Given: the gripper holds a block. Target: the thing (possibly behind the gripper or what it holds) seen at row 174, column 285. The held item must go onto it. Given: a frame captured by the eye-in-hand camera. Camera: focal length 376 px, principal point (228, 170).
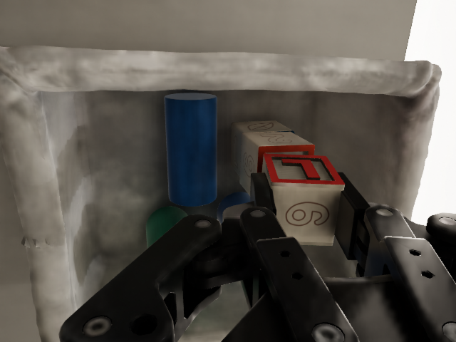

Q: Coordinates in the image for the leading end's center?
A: (291, 182)
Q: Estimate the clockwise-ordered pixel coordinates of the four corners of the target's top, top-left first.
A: (258, 146), (315, 144), (309, 200), (255, 204)
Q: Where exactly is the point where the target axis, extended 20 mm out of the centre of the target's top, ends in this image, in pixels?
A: (301, 189)
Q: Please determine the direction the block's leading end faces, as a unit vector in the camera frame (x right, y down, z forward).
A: [-0.01, -0.42, 0.91]
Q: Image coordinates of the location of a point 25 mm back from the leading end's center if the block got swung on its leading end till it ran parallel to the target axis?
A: (314, 203)
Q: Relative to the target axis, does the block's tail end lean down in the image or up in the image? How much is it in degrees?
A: down, 6°
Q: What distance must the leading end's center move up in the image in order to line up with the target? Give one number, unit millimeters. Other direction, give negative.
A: 2
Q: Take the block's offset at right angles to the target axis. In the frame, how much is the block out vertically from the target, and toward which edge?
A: 2 mm, toward the bottom edge
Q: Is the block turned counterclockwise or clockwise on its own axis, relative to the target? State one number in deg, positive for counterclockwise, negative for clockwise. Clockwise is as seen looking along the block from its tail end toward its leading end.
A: 0
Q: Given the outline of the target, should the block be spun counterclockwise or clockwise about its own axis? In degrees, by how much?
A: 0°
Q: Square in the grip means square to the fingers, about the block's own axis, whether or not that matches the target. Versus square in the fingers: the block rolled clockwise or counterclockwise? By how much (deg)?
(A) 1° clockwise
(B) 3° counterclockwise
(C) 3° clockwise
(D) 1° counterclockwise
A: C
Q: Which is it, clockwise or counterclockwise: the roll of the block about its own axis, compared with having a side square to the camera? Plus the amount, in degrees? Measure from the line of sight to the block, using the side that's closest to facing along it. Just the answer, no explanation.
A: clockwise, 24°
